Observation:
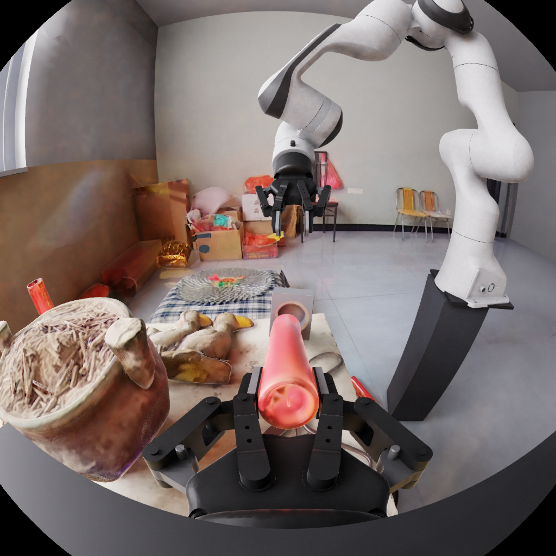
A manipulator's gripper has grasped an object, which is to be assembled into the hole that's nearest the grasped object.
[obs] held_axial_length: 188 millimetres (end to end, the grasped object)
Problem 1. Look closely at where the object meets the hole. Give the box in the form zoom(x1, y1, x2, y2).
zoom(220, 270, 360, 410)
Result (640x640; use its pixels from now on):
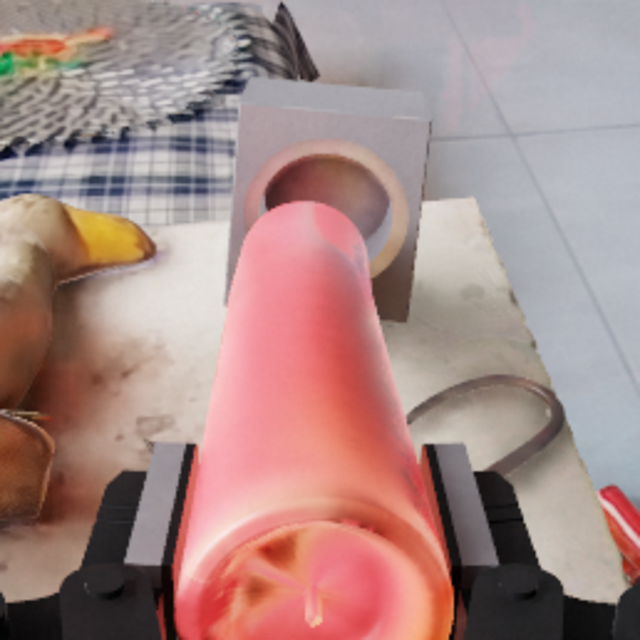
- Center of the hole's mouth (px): (325, 216)
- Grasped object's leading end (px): (304, 261)
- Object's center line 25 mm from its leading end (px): (305, 283)
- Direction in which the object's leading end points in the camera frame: [0.02, -0.05, 1.00]
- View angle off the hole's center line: 18°
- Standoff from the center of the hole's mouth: 4.4 mm
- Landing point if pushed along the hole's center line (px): (304, 255)
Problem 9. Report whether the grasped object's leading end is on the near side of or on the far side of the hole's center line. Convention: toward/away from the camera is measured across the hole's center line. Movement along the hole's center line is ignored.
Far side
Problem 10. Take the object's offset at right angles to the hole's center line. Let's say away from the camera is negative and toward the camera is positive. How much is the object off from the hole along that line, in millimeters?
-13.0 mm
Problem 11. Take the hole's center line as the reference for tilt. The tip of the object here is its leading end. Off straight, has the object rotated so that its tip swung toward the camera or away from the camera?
Away from the camera
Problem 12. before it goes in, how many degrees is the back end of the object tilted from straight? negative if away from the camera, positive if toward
+6°
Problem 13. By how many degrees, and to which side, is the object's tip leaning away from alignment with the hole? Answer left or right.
3 degrees, left
